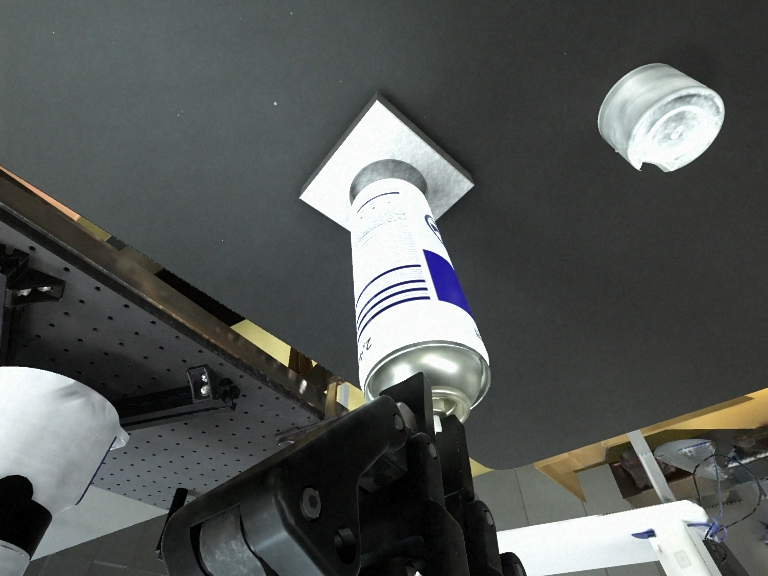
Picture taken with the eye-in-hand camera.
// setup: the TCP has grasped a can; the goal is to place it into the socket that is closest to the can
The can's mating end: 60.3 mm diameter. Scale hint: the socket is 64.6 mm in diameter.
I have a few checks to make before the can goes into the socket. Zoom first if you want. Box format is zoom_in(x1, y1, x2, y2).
zoom_in(190, 146, 620, 576)
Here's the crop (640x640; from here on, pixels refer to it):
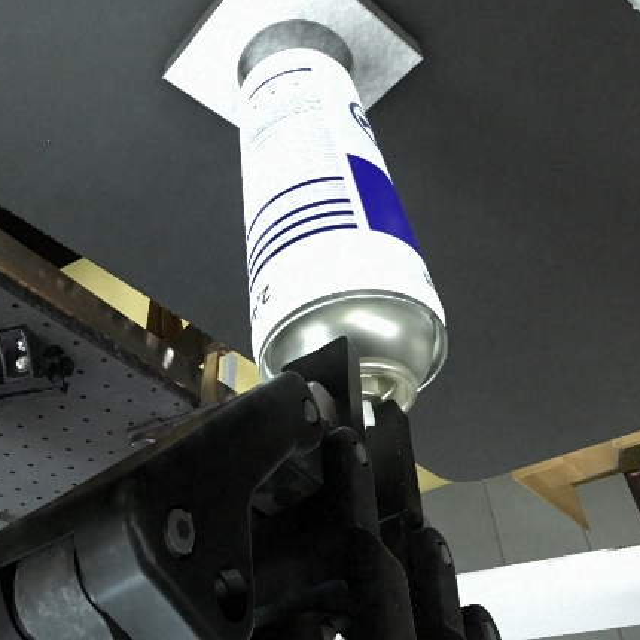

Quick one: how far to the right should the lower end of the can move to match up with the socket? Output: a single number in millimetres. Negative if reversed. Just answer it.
0

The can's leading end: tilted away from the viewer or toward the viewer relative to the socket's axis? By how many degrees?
away, 5°

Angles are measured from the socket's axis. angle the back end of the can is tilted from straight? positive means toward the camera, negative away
+5°

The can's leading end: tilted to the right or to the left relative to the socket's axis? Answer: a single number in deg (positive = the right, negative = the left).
-5
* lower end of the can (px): (296, 100)
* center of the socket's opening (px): (295, 75)
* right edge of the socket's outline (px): (354, 72)
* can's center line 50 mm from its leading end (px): (307, 152)
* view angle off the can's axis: 28°
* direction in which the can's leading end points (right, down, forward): [-0.09, -0.61, 0.78]
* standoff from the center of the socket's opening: 25 mm
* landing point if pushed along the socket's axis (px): (295, 75)
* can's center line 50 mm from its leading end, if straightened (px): (298, 160)
